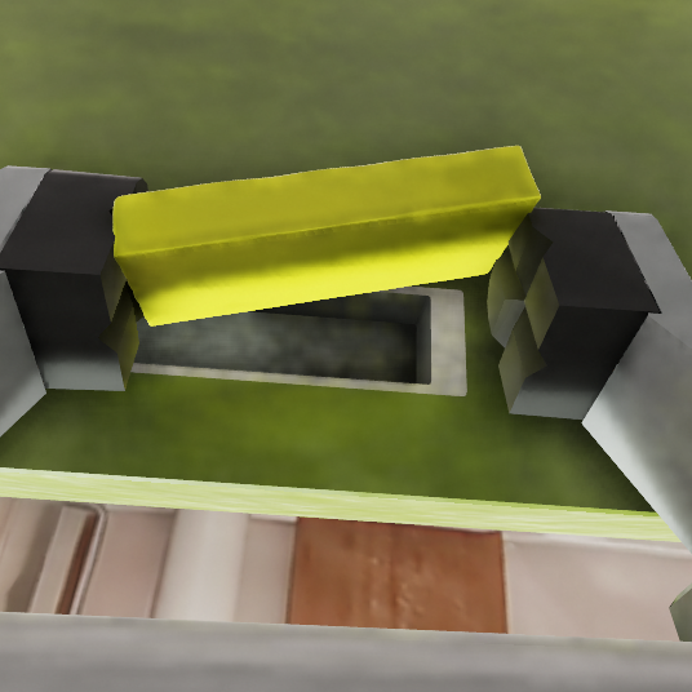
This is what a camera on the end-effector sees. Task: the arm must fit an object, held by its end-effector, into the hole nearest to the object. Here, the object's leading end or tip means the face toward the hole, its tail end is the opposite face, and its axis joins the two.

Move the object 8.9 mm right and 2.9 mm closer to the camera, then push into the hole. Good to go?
No. That move goes the wrong way. Turn the object 14° clockwise, as seen from its tail end. Shift the object 8.9 mm left and 2.9 mm closer to the camera. Then push it straight in.

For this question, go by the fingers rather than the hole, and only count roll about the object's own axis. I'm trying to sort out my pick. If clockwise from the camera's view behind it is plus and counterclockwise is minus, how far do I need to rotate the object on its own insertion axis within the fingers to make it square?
14°

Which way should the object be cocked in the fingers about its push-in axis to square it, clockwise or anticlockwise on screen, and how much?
clockwise, 14°

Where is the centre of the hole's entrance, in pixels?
(253, 325)

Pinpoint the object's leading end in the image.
(321, 274)

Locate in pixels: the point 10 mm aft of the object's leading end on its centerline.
(326, 238)

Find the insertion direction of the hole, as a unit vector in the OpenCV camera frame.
[-0.06, 0.47, 0.88]

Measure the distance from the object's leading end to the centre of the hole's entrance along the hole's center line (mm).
10.1

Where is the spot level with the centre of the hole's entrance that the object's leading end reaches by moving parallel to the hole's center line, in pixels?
(317, 304)

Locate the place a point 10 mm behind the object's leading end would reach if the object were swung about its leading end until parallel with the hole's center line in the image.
(325, 237)
